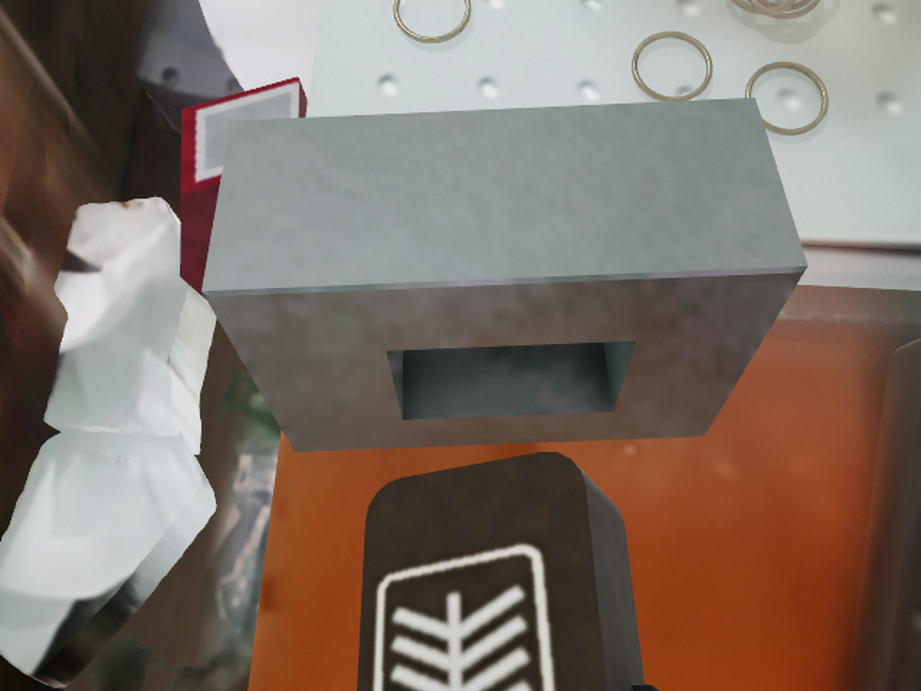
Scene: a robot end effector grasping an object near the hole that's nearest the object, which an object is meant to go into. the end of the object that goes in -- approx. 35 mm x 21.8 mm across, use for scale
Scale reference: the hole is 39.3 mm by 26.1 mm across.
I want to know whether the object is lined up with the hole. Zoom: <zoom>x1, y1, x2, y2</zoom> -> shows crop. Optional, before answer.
<zoom>150, 160, 660, 670</zoom>
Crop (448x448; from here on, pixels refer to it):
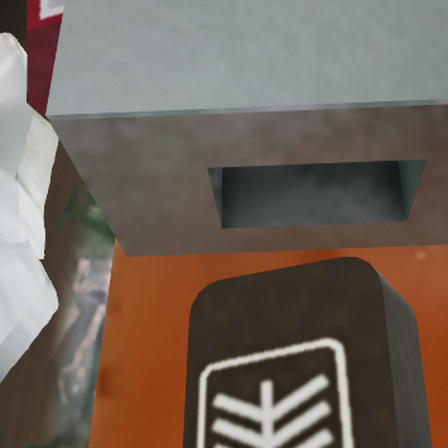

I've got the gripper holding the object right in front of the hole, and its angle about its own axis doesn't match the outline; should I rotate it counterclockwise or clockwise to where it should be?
Rotate it 23° clockwise.

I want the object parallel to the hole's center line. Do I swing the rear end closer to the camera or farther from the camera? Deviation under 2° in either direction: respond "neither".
neither

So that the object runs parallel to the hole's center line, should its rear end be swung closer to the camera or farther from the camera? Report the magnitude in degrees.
Closer, 1°

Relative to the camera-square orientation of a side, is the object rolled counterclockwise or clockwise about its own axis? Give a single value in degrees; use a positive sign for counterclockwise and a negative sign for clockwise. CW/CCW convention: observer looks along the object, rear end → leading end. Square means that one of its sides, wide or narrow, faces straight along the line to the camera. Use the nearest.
21

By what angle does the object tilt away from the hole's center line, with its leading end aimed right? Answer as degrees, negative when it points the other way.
0

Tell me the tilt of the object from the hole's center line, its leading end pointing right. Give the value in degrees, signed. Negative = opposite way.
0
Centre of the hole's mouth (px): (315, 197)
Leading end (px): (303, 286)
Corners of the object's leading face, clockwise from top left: (200, 283), (365, 252), (400, 289), (254, 313)
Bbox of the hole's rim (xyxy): [207, 159, 426, 228]
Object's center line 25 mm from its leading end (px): (311, 433)
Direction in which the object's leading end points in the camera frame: [-0.03, -0.88, 0.48]
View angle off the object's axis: 72°

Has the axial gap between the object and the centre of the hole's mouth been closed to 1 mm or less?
No
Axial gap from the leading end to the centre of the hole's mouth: 18 mm
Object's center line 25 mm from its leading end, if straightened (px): (311, 433)
